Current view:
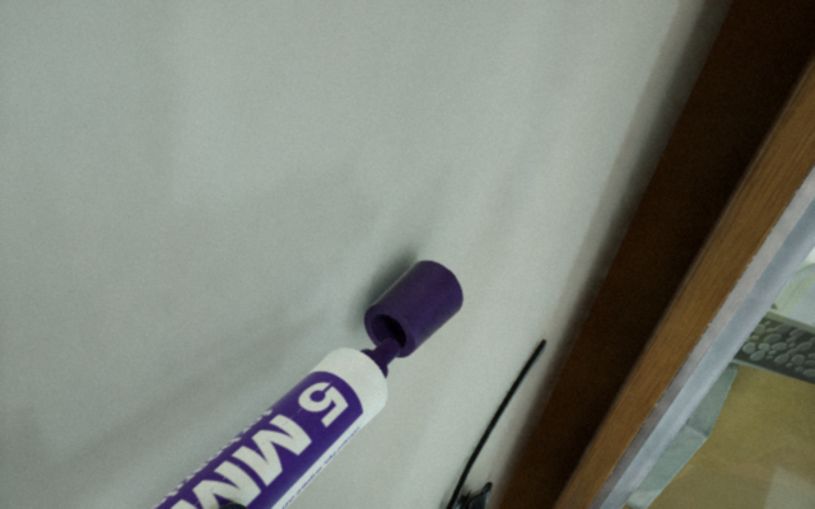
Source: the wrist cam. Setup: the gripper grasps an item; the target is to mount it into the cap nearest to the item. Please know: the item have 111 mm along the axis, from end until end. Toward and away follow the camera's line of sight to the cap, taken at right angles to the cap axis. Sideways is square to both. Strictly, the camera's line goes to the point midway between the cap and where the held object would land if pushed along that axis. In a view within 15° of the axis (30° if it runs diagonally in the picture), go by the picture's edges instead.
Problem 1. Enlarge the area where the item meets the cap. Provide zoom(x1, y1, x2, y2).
zoom(280, 210, 510, 440)
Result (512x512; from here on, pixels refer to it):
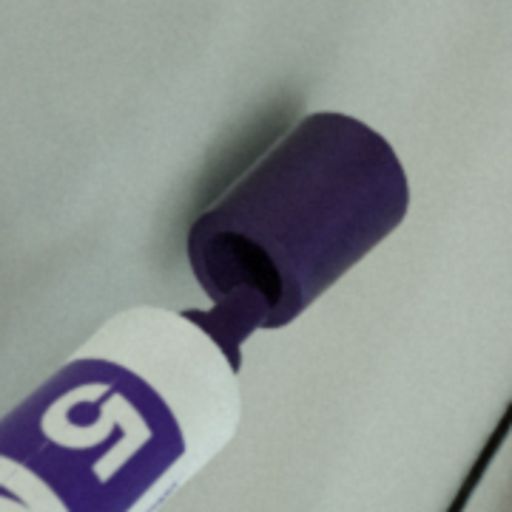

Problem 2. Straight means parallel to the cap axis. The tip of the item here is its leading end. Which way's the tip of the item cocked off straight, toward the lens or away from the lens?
Away

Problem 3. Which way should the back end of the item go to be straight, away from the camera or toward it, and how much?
Away from the camera, 10.2 degrees.

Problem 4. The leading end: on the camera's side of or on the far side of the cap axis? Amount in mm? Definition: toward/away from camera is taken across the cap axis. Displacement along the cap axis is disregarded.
9 mm to the camera's side

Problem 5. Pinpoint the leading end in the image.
(258, 295)

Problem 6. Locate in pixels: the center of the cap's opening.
(242, 271)

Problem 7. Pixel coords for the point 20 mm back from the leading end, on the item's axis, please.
(163, 385)

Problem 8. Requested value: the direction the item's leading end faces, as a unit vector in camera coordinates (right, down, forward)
[0.46, -0.35, 0.82]

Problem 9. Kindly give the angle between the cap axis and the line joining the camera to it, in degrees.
50.8

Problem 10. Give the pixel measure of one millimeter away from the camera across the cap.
5.3

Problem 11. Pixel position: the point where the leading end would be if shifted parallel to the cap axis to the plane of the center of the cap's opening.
(297, 258)

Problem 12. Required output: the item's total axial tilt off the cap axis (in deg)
10.3
